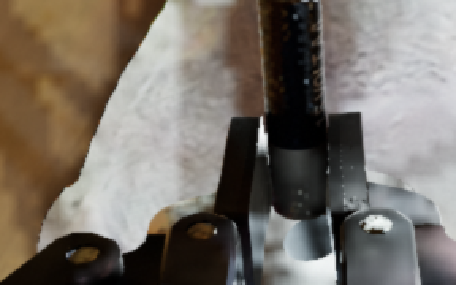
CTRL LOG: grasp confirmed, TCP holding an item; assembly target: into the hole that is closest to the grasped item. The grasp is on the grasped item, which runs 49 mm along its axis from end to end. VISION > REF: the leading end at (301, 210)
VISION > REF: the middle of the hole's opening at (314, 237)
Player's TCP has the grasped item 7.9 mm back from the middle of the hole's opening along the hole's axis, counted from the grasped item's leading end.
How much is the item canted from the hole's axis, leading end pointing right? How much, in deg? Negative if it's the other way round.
-15

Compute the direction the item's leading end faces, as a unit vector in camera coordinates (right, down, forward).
[0.08, 0.92, 0.39]

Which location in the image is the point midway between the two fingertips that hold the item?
(299, 153)

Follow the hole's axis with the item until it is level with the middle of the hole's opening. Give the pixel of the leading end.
(312, 237)

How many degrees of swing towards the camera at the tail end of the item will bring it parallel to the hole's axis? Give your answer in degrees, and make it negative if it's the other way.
3

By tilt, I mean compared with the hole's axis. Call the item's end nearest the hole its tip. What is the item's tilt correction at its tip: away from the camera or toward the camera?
The tip needs 3° away from the camera.
